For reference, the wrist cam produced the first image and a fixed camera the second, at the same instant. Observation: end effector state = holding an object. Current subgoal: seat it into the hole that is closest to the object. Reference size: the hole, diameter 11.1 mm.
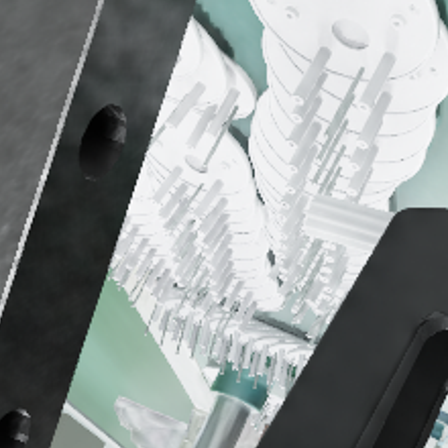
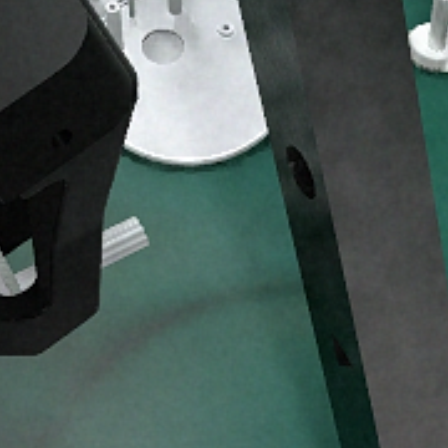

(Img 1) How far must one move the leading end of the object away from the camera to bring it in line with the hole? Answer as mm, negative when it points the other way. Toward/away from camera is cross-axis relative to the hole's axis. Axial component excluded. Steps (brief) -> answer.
Img 1: leading end at (313, 214), hole at (103, 142)
Img 2: leading end at (141, 230), hole at (300, 172)
Let g be the gap along the axis, d the offset away from img 1's camera, and s the offset downward in img 1
s ≈ 0.0 mm
In img 1 it looks 29.1 mm out along the axis: 0.86 g + 0.51 d = 29.1
In img 2 it looks -1.8 mm across the axis (down is positive): -0.59 d - 0.81 s = -1.8
Solving: g = 32.0 mm, d = 3.1 mm
So: -3.1
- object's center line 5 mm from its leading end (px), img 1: (347, 223)
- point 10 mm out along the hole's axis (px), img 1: (164, 163)
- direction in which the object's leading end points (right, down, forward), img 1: [-0.94, -0.24, 0.25]
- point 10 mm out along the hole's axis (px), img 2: (254, 192)
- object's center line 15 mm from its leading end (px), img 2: (66, 267)
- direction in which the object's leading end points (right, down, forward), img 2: [0.84, -0.43, 0.33]
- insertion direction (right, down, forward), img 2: [0.85, -0.38, 0.36]
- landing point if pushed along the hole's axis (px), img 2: (293, 165)
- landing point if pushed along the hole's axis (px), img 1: (114, 146)
